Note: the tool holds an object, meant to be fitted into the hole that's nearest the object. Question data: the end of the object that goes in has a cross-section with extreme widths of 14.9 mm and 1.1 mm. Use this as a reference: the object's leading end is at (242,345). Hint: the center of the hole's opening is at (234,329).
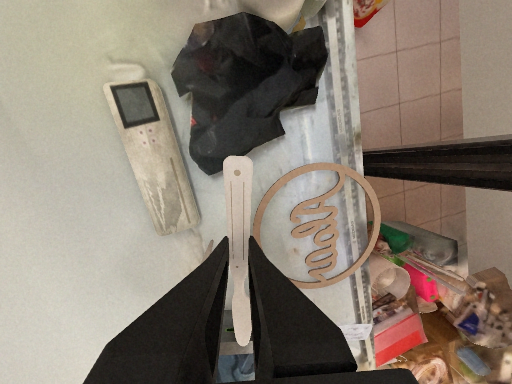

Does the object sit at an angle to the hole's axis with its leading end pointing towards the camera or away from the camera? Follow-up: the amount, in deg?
0°

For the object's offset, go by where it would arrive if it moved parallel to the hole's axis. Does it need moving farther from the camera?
Yes.

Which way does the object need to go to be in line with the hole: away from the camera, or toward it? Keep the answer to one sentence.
It needs to go away from the camera.

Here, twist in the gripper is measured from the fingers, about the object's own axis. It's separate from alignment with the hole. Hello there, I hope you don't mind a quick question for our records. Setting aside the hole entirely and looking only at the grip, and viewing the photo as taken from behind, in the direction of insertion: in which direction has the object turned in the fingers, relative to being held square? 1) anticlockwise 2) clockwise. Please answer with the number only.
2

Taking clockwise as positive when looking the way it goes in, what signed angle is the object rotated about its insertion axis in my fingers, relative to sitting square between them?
7°

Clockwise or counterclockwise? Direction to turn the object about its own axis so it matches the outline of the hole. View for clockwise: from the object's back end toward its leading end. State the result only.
counterclockwise

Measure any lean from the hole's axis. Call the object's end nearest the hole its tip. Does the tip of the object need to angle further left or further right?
Further left

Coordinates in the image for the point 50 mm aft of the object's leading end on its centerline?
(242,316)

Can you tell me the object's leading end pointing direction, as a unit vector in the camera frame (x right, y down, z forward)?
[-0.03, 0.91, 0.40]

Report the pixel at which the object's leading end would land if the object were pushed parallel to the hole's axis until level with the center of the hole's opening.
(242,349)
